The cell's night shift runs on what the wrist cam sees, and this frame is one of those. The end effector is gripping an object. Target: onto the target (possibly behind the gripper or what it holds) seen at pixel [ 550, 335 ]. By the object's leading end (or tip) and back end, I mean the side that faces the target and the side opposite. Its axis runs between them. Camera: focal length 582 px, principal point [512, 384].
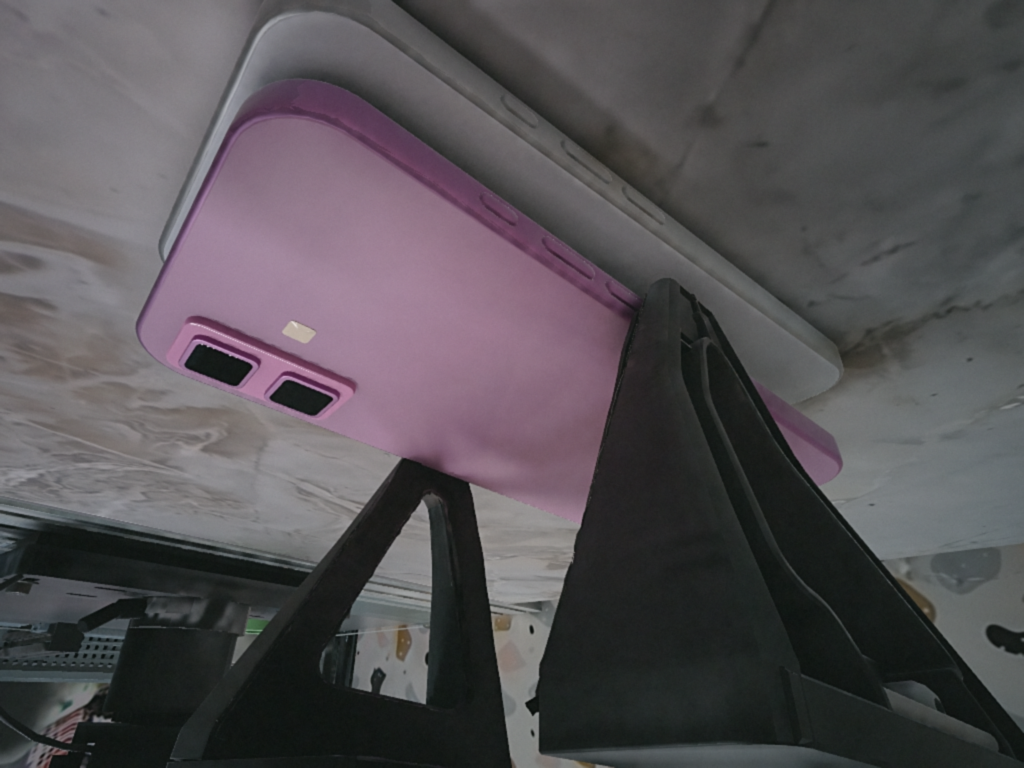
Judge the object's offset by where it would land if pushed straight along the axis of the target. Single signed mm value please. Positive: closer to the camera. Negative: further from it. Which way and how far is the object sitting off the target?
-6.2
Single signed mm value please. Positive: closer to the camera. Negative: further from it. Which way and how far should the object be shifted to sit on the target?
6.2
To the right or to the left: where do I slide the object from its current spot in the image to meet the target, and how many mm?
To the right, 3.4 mm
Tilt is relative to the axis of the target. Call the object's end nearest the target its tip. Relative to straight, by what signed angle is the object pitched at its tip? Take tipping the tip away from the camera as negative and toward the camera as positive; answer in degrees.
-6°
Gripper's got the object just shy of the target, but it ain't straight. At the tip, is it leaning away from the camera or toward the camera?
Away
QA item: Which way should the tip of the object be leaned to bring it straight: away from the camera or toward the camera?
The tip should be leaned 6° toward the camera.
